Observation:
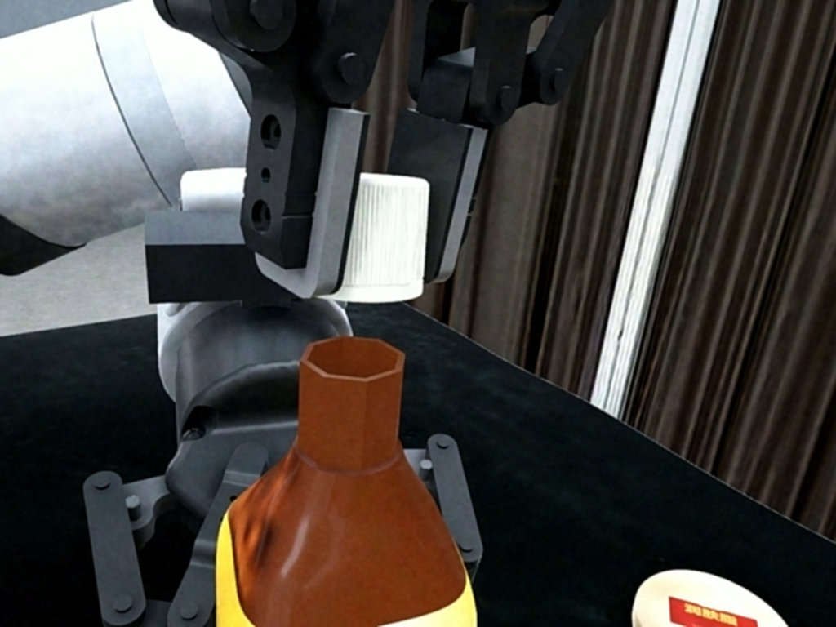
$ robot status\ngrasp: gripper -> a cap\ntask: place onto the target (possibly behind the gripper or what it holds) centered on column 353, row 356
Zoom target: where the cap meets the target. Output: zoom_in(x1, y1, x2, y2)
zoom_in(170, 120, 490, 440)
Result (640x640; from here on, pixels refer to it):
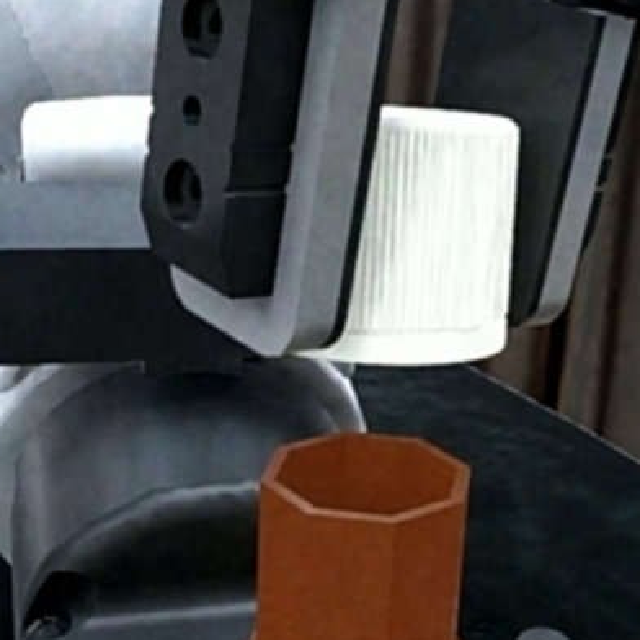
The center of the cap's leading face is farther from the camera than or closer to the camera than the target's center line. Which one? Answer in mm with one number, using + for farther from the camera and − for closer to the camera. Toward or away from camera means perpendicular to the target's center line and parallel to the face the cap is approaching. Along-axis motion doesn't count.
11.1
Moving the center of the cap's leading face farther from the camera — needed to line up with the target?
No
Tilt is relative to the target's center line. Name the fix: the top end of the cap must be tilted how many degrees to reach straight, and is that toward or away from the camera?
8 degrees toward the camera
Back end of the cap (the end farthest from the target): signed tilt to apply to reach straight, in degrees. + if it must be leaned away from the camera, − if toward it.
-8°
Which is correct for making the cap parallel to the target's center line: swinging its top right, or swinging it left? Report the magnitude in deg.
1° right
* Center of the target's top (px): [368, 473]
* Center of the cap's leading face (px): [377, 337]
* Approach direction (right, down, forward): [-0.09, 0.93, 0.36]
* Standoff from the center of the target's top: 11.9 mm
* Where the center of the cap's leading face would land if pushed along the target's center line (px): [371, 432]
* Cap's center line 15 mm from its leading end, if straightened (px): [384, 208]
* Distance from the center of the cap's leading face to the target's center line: 11.1 mm
